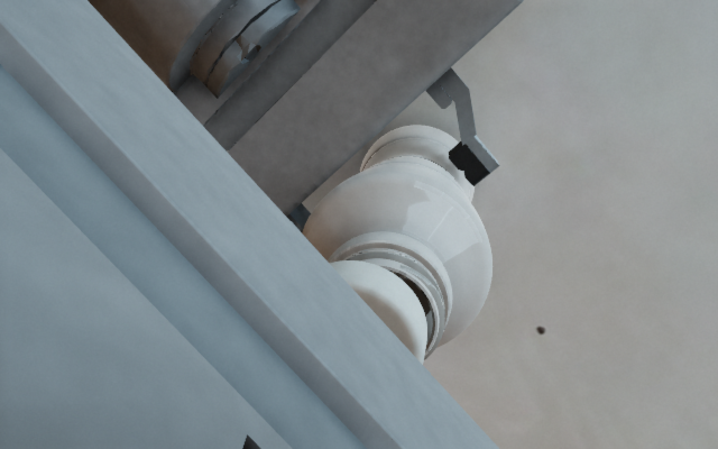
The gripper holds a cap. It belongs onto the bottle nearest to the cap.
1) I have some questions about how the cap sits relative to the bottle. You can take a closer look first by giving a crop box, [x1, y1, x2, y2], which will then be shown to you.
[240, 189, 500, 449]
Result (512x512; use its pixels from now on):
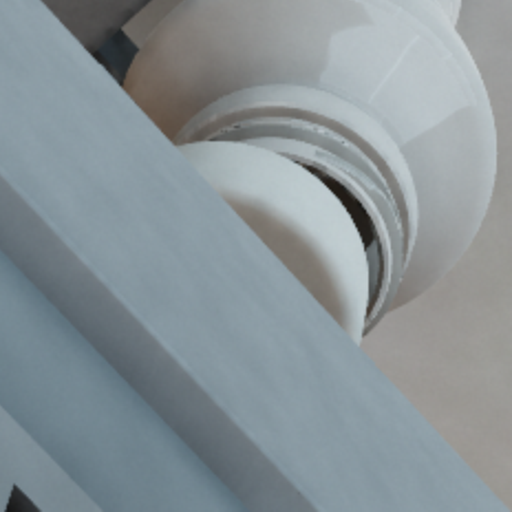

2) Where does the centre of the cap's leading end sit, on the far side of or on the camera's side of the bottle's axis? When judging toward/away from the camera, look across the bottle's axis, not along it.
Far side

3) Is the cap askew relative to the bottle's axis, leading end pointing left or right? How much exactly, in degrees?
Right, 1°

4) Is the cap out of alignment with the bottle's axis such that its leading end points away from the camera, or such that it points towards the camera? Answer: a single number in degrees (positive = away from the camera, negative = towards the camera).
0

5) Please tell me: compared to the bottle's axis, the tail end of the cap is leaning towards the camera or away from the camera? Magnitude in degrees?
0°

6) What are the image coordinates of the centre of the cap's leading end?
(226, 272)

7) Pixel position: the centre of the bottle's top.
(269, 261)

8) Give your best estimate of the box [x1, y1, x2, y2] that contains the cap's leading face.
[90, 140, 368, 396]

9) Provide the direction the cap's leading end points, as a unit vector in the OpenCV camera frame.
[0.18, -0.29, 0.94]

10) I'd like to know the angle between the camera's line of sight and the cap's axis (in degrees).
30°

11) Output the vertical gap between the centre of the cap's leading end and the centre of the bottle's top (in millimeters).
3.2 mm
